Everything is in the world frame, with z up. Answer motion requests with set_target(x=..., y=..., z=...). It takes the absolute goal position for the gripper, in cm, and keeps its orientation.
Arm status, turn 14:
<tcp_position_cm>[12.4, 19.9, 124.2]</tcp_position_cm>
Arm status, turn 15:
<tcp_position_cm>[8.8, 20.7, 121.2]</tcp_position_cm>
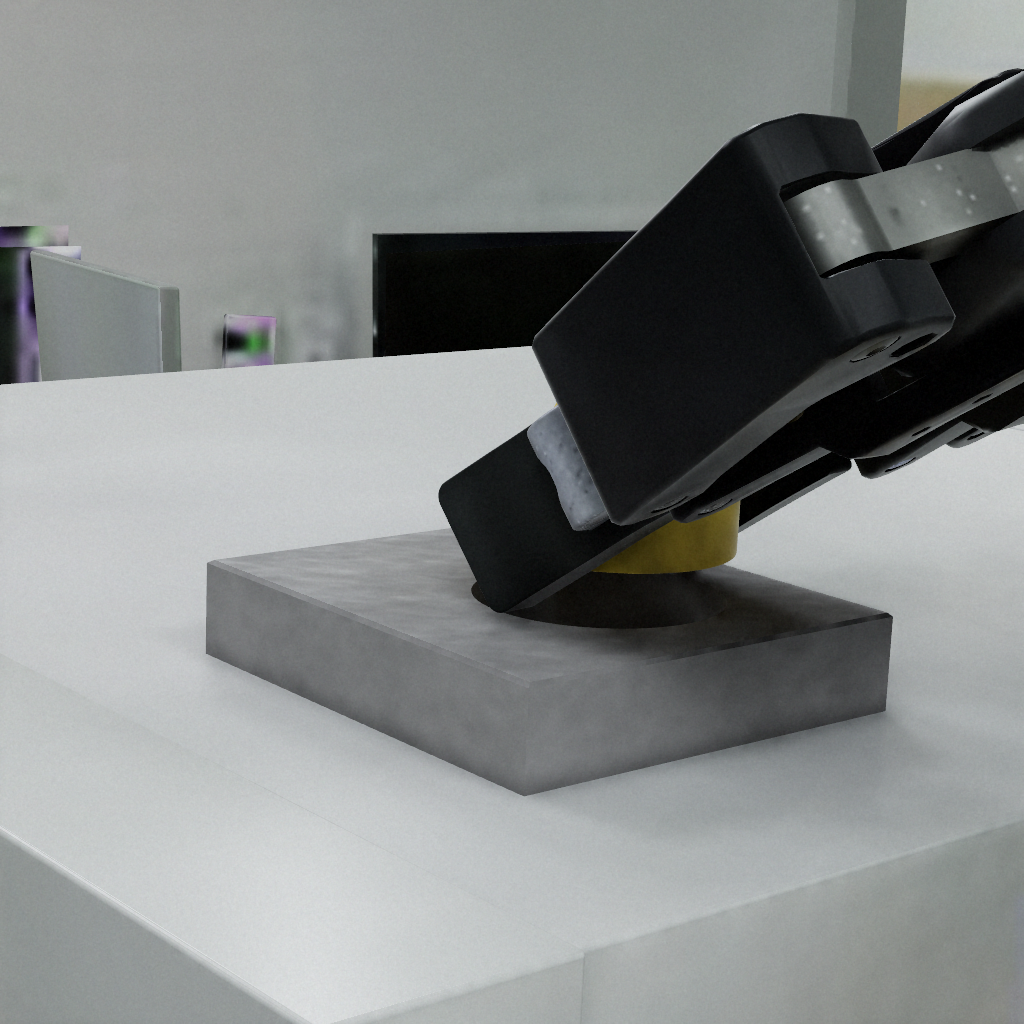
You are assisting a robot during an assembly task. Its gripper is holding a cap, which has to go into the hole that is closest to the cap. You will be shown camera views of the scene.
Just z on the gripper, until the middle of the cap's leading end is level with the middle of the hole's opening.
set_target(x=8.8, y=20.7, z=120.4)
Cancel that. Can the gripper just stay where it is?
set_target(x=8.8, y=20.7, z=121.2)
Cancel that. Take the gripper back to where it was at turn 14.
set_target(x=12.4, y=19.9, z=124.2)
